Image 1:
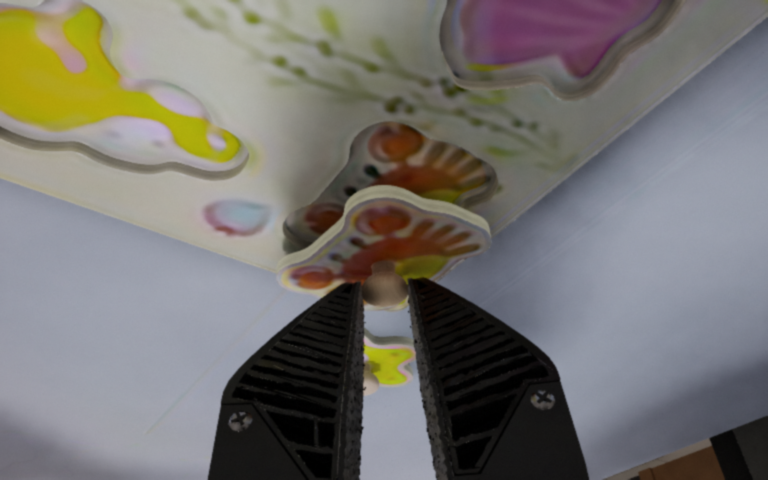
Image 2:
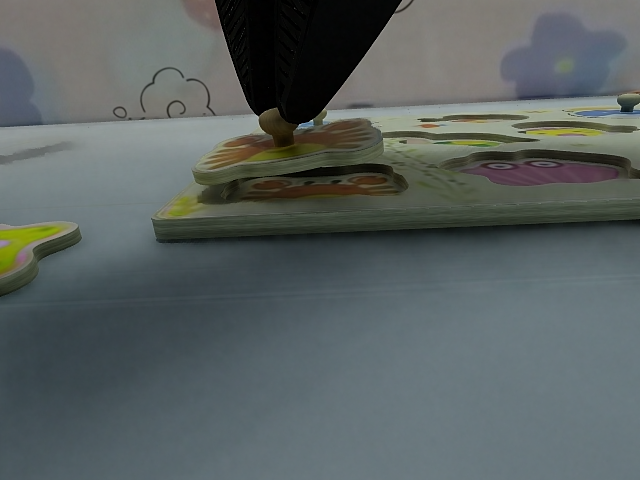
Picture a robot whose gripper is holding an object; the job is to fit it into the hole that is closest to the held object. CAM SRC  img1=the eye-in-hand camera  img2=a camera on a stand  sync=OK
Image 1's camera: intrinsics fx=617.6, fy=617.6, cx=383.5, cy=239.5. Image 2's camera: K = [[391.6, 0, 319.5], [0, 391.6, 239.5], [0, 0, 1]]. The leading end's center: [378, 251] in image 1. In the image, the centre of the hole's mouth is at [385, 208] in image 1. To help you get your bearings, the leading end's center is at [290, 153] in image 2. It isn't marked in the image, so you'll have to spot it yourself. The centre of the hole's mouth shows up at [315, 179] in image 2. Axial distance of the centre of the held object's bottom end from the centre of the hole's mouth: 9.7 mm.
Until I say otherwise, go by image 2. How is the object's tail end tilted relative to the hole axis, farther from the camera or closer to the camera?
Closer
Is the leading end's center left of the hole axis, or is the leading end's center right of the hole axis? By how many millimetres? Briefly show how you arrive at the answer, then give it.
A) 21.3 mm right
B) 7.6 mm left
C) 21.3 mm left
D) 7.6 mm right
Leading end at [290, 153], hole at [315, 179]
Gap along the axis ≈ 9.7 mm
Pushed straight in, it lands at [292, 182]
Its miss has a component of 22.3 px left
Scale that way ≈ 2.93 px/mm
Offset = 22.3 / 2.93 = 7.6 mm
So: B
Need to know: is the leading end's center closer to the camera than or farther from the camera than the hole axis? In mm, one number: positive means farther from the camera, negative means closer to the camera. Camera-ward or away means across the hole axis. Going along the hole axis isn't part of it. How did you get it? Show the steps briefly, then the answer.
Image 2: leading end at [290, 153], hole at [315, 179]
Image 1: leading end at [378, 251], hole at [385, 208]
Let g be the gap along the axis, d the offset away from image 2's camera, and s the offset to the right in image 2
s ≈ -7.6 mm
In image 2 it looks 9.0 mm out along the axis: 0.97 g + 0.25 d + 0.01 s = 9.0
In image 1 it looks -2.9 mm across the axis (right is positive): -0.83 d + 0.55 s = -2.9
Solving: g = 9.8 mm, d = -1.5 mm
So: -1.5
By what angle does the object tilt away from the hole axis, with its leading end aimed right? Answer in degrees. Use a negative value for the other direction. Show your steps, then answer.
Leading end at [290, 153]
10 mm back along its center line: [284, 122]
If it were straight, that would be at [288, 121]
The difference has a component of 3.5 px left
At about 3.14 px/mm, that's 3.5 / 3.14 = 1.1 mm
Its tail end leans asin(1.1 / 10) = 6° that way, so its leading end points right
So: 6
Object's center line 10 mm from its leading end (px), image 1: [380, 282]
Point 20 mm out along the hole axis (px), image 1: [389, 264]
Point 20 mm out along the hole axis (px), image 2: [311, 119]
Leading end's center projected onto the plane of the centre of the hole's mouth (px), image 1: [377, 225]
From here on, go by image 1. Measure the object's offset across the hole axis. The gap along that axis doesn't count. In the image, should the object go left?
No
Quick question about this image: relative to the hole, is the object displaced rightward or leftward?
It's displaced leftward.
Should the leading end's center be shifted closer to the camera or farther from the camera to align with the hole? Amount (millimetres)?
Closer, 7.3 mm
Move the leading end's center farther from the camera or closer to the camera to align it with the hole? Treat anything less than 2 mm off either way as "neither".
Closer
